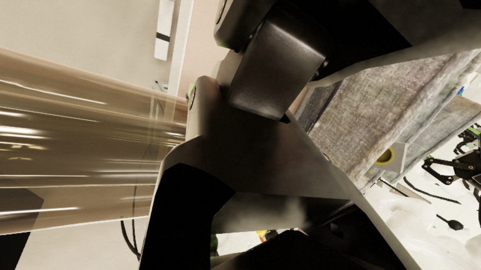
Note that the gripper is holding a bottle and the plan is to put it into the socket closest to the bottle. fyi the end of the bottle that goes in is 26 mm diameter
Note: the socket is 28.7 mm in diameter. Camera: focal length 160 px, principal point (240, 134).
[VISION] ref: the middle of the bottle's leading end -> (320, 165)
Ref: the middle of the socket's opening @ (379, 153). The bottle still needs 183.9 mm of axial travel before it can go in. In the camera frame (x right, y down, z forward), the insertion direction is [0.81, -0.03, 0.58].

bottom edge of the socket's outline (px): (379, 162)
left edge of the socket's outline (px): (368, 152)
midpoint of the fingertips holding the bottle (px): (195, 143)
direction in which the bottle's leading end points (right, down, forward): [0.81, 0.16, 0.56]
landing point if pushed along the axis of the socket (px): (380, 149)
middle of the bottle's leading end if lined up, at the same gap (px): (318, 173)
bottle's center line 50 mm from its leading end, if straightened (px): (284, 175)
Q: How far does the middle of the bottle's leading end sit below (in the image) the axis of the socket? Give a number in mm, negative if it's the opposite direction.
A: -7.2
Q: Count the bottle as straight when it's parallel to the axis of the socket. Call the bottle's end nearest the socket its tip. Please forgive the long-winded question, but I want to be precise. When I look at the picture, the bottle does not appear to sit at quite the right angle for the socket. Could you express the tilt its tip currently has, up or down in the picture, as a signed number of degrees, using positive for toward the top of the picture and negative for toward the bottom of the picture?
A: -11°
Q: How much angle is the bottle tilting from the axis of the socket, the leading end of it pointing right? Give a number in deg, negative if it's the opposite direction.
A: +1
